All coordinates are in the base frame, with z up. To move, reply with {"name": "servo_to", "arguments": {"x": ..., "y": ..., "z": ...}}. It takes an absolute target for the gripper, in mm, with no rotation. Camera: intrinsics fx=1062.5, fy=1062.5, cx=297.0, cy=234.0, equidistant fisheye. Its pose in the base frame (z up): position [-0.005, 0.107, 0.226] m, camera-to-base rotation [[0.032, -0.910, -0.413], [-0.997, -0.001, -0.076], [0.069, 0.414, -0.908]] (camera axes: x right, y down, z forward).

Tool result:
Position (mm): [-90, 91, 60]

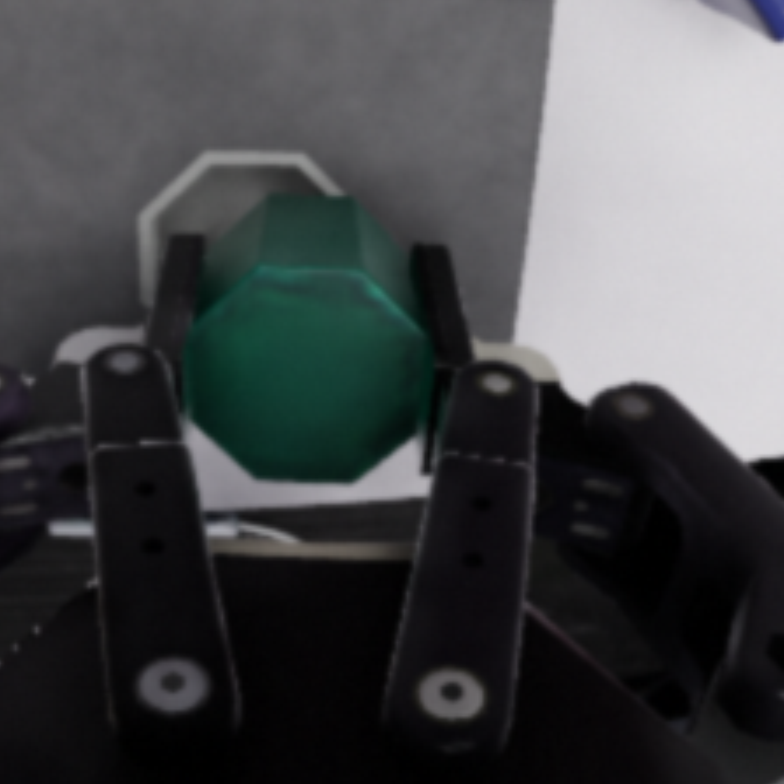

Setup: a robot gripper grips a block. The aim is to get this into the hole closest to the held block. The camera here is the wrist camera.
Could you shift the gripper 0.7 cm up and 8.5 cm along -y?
{"name": "servo_to", "arguments": {"x": -90, "y": 6, "z": 67}}
